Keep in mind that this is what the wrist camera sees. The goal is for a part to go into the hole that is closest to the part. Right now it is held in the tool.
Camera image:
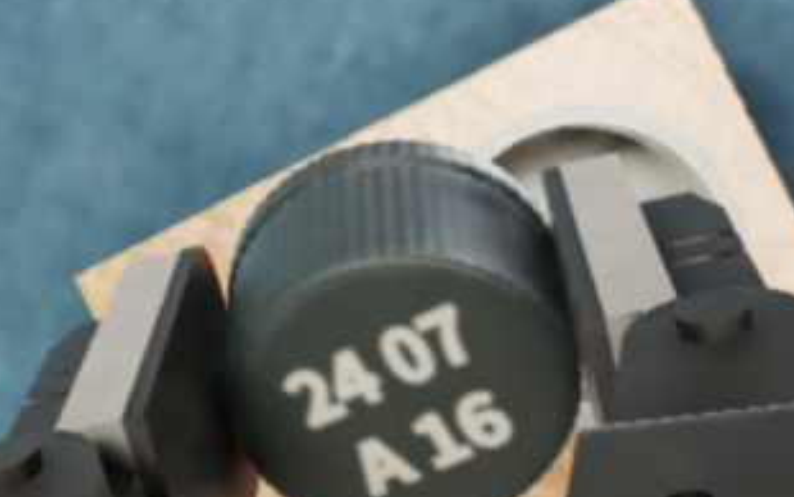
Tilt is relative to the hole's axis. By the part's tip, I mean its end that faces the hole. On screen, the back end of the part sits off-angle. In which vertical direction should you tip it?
Up
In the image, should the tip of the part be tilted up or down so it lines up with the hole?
down
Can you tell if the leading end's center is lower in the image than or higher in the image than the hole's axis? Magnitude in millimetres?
lower, 0.2 mm
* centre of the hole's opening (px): (586, 268)
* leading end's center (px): (396, 287)
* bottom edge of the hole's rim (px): (585, 413)
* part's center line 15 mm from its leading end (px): (403, 381)
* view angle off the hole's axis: 7°
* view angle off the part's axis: 32°
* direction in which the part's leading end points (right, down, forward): [0.00, -0.53, 0.85]
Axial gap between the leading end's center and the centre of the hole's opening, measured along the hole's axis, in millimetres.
Can't tell exactly when looking along the axis: roughly 32 to 54 mm. A look from the side would settle it.
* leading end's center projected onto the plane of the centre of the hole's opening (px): (395, 270)
